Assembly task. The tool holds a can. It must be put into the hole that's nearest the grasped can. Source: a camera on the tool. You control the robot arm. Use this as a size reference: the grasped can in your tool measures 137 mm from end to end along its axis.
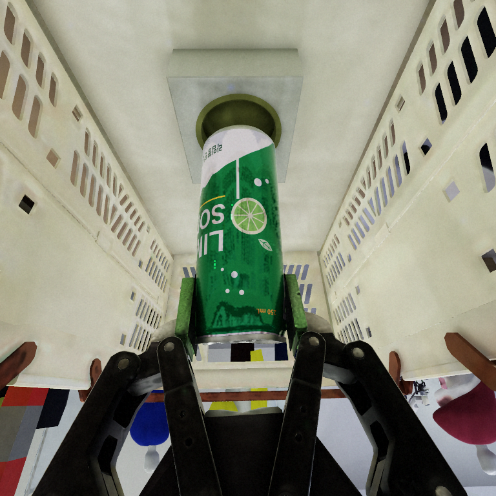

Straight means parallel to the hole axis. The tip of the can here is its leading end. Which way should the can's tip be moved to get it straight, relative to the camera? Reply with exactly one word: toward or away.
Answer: away
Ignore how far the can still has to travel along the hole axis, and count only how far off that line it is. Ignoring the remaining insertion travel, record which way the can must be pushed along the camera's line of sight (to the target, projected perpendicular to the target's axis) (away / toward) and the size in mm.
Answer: Toward, 5 mm
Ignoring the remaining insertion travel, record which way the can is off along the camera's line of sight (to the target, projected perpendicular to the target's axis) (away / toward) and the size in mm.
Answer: Away, 5 mm
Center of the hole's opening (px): (238, 135)
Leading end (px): (239, 147)
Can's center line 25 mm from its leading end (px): (239, 175)
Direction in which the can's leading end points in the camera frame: [-0.02, -0.94, 0.34]
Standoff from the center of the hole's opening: 7 mm
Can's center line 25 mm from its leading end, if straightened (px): (239, 171)
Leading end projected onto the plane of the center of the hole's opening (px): (239, 141)
